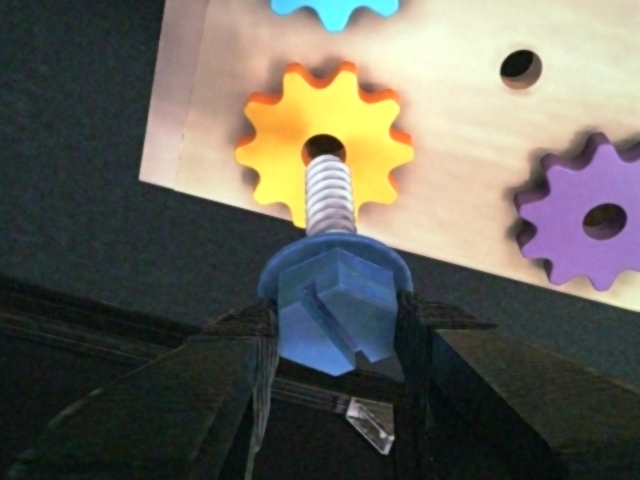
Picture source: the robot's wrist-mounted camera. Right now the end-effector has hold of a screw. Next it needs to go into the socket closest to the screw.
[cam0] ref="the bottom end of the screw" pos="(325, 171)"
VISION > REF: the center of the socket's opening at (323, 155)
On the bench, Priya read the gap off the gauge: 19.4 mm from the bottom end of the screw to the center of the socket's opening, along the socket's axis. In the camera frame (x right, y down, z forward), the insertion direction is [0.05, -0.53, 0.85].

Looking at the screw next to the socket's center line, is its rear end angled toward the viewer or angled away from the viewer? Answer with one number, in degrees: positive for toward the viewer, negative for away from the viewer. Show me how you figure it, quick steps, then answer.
If it were straight, the screw would be seen about 26° from end-on
It's seen about 35° from end-on
Its rear end leans 35 - 26 = 9° away from the viewer, so its leading end points toward the viewer
Answer: -9
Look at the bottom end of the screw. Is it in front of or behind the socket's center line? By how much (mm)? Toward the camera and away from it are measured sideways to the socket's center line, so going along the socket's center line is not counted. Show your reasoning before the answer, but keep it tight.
Leading end at (325, 171), socket at (323, 155)
Gap along the axis ≈ 19.4 mm
Pushed straight in, it lands at (327, 142)
Its miss has a component of 13.4 px toward the viewer
Scale that way ≈ 3.09 px/mm
Offset = 13.4 / 3.09 = 4.3 mm
Answer: in front, 4.3 mm
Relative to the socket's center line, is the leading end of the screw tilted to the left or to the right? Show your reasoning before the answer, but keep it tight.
Leading end at (325, 171)
50 mm back along its center line: (332, 302)
If it were straight, that would be at (315, 276)
The difference has a component of 19.5 px to the right
At about 4.7 px/mm, that's 19.5 / 4.7 = 4.1 mm
Its rear end leans asin(4.1 / 50) = 5° that way, so its leading end points to the left
Answer: left
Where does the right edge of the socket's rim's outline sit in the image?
(345, 157)
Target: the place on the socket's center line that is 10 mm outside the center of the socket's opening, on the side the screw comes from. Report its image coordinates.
(322, 169)
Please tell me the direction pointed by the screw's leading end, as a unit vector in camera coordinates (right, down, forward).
[-0.03, -0.65, 0.76]
